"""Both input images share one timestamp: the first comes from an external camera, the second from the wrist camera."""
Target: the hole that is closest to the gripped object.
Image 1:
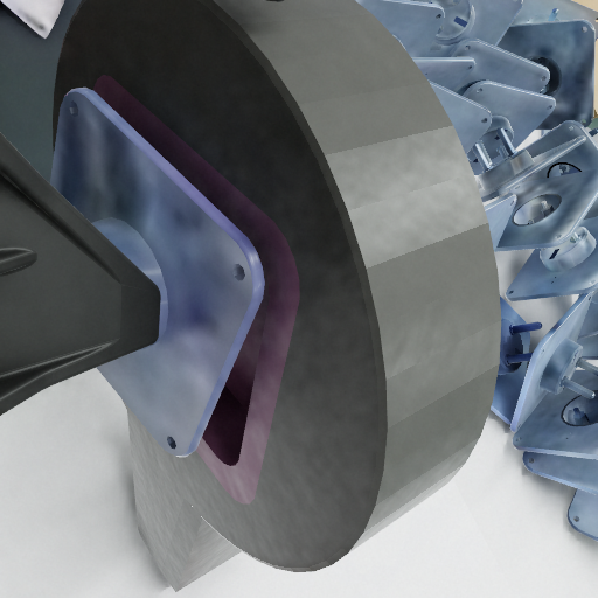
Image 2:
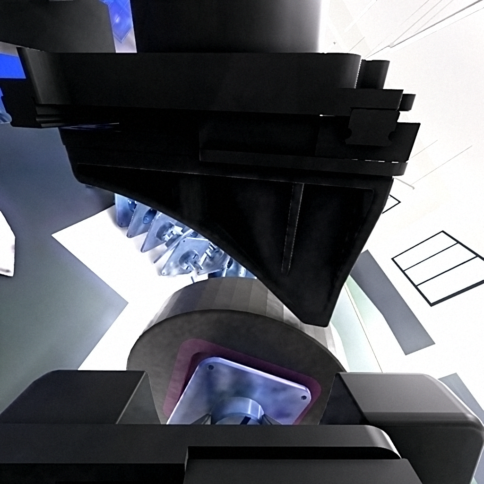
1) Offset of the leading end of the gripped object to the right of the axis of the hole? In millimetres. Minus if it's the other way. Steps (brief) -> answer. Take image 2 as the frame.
Leading end at (236, 410), hole at (234, 401)
Gap along the axis ≈ 9.8 mm
Pushed straight in, it lands at (239, 393)
Its miss has a component of 3.5 px to the right
Scale that way ≈ 1.65 px/mm
Offset = 3.5 / 1.65 = 2.1 mm
Answer: +2.1

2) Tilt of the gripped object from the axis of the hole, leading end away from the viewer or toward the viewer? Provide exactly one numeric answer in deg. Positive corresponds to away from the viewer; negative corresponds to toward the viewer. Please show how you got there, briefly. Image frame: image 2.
Leading end at (236, 410)
10 mm back along its center line: (236, 429)
If it were straight, that would be at (233, 429)
The difference has a component of 0.8 px toward the viewer
At about 1.1 px/mm, that's 0.8 / 1.1 = 0.7 mm
Its back end leans asin(0.7 / 10) = 4° that way, so its leading end points away from the viewer
Answer: +4

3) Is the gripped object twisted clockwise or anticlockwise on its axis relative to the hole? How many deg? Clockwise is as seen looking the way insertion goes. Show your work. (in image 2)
Across its leading end, its midline runs from (182, 394) to (286, 425)
Matched to the hole, that would run from (179, 399) to (290, 420)
So it's rolled about 8° clockwise
Answer: clockwise, 8°

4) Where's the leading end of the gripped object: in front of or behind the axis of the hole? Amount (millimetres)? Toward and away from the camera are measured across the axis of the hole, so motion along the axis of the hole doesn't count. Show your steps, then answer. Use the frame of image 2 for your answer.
Image 2: leading end at (236, 410), hole at (234, 401)
Image 1: leading end at (136, 280), hole at (172, 296)
Let g be the gap along the axis, d the offset away from image 2's camera, and s the offset to the right in image 2
s ≈ 2.1 mm
In image 2 it looks 3.6 mm out along the axis: 0.85 g + 0.53 d = 3.6
In image 1 it looks -6.0 mm across the axis (down is positive): 0.82 d + 0.57 s = -6.0
Solving: g = 9.7 mm, d = -8.8 mm
Answer: in front, 8.8 mm
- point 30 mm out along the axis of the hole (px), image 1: (49, 337)
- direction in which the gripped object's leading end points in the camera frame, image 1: [0.66, -0.30, 0.69]
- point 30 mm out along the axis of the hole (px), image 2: (224, 460)
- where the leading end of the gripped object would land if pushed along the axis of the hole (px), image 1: (175, 268)

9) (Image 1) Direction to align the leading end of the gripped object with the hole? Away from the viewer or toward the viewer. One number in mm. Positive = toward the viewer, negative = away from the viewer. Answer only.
-6.6

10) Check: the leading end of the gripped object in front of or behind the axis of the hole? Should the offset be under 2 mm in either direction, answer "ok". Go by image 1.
in front
